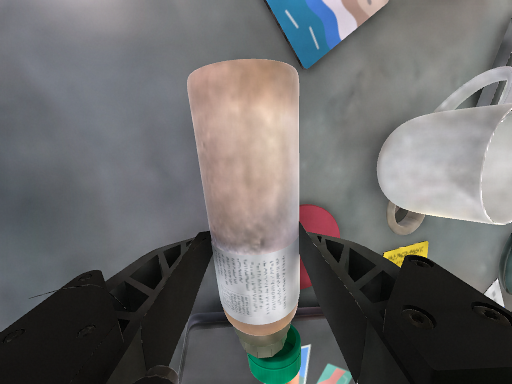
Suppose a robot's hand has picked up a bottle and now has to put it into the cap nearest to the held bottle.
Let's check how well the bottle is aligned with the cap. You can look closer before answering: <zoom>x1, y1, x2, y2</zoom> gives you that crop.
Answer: <zoom>130, 104, 410, 384</zoom>
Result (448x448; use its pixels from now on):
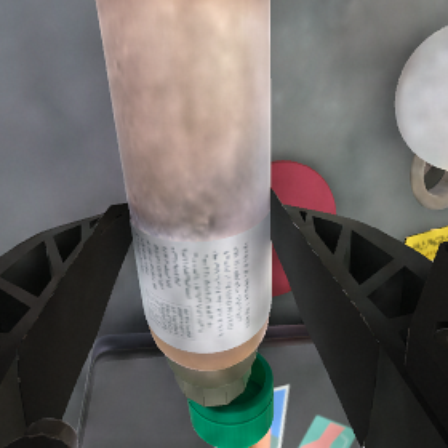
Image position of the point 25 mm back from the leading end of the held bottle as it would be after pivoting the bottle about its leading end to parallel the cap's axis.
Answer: (208,311)
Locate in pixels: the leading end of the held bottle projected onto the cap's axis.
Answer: (227,359)
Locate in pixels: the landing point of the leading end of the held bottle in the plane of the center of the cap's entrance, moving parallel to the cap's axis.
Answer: (213,378)
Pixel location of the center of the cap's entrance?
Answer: (228,373)
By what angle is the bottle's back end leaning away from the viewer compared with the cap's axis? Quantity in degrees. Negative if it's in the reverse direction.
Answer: -14
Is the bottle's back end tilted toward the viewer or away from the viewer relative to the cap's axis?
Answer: Toward
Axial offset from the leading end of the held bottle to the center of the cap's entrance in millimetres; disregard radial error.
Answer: 6.6 mm
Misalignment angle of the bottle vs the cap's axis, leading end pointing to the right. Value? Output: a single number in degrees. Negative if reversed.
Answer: 0
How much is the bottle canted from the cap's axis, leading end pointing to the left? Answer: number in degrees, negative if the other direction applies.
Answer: 0
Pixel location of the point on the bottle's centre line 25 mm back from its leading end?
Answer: (209,322)
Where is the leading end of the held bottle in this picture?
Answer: (212,364)
